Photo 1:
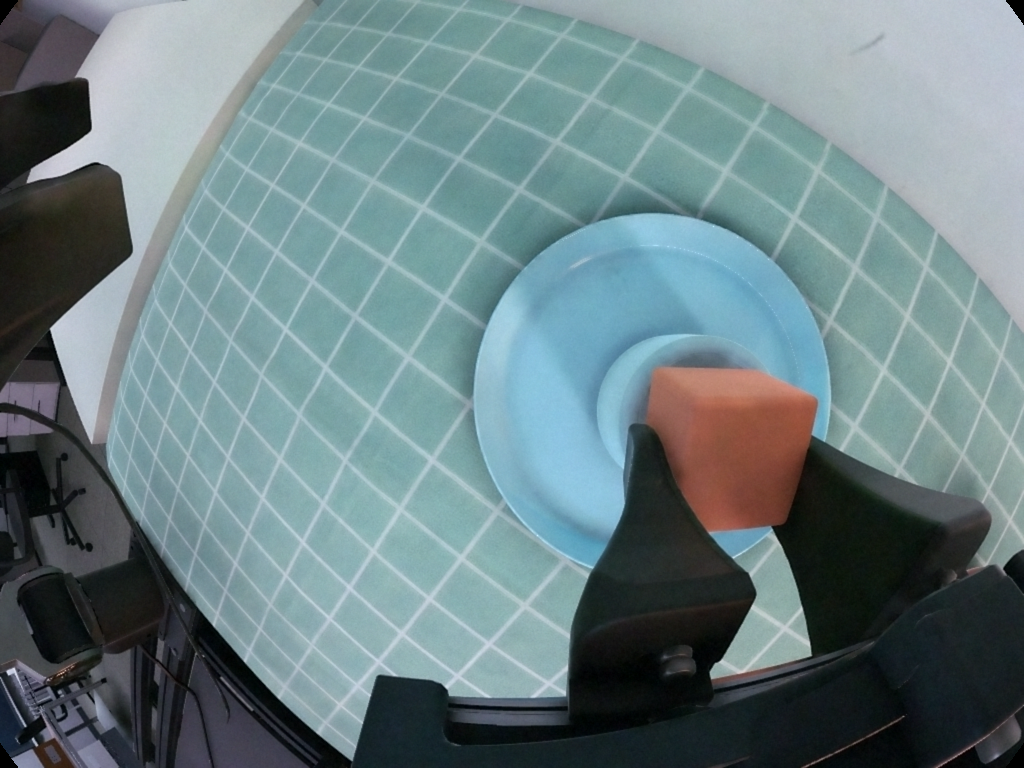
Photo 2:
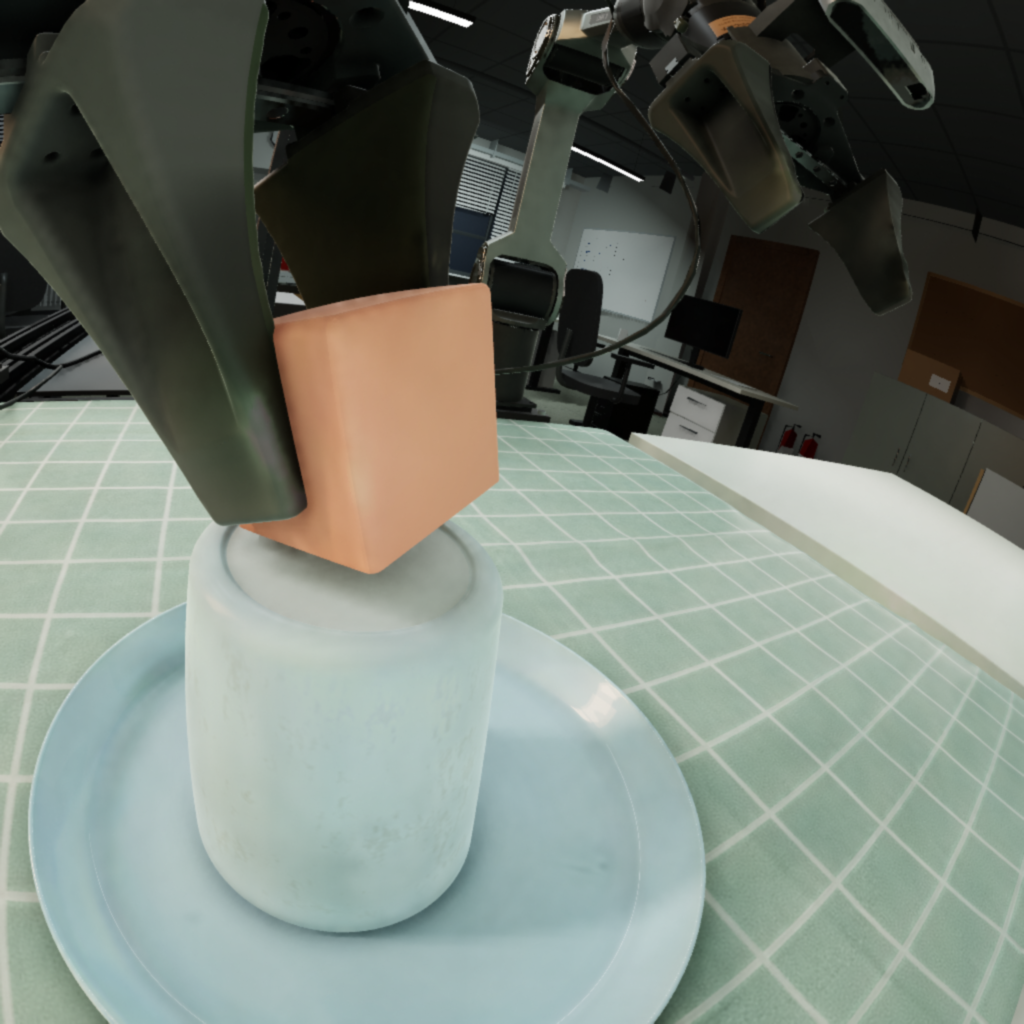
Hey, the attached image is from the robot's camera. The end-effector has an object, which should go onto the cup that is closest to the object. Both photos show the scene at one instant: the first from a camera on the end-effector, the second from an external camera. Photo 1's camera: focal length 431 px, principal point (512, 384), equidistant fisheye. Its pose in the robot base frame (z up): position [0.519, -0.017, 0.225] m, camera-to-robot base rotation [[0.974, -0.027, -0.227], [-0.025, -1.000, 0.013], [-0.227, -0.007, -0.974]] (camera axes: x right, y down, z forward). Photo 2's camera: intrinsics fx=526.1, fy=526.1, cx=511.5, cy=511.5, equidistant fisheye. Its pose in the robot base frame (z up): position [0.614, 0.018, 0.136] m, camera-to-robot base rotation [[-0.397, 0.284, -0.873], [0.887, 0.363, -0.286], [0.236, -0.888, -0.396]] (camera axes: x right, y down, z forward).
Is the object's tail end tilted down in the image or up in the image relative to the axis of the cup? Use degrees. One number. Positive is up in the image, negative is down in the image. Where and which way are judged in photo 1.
-14
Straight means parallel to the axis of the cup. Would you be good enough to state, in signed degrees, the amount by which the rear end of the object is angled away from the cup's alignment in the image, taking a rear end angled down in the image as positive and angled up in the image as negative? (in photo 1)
+14°
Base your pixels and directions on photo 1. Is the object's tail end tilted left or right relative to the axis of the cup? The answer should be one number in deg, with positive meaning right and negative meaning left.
9
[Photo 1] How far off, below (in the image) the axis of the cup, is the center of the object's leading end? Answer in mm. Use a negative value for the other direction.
-0.3
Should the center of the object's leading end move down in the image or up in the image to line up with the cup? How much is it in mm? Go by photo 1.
0.3 mm down
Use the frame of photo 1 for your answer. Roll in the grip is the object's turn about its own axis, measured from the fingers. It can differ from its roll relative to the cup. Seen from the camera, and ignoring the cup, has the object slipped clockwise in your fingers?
Yes
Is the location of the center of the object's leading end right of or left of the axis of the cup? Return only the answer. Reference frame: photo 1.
left
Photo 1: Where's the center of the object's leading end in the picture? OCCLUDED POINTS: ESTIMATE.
(700, 425)
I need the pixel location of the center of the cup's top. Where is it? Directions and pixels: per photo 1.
(705, 423)
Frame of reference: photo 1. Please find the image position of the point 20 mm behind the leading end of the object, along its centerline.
(726, 450)
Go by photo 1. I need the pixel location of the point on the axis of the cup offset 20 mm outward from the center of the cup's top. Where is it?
(720, 429)
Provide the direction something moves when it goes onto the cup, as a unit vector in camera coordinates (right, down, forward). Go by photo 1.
[0.23, 0.01, 0.97]
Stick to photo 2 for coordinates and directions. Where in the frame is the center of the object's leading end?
(369, 500)
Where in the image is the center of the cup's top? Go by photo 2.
(349, 552)
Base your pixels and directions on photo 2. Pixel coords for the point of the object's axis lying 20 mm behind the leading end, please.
(350, 387)
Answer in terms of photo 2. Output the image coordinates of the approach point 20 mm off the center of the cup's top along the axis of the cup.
(362, 444)
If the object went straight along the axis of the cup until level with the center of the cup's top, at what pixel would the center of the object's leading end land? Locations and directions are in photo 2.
(363, 546)
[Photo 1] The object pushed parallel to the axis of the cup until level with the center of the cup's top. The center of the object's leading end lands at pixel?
(694, 422)
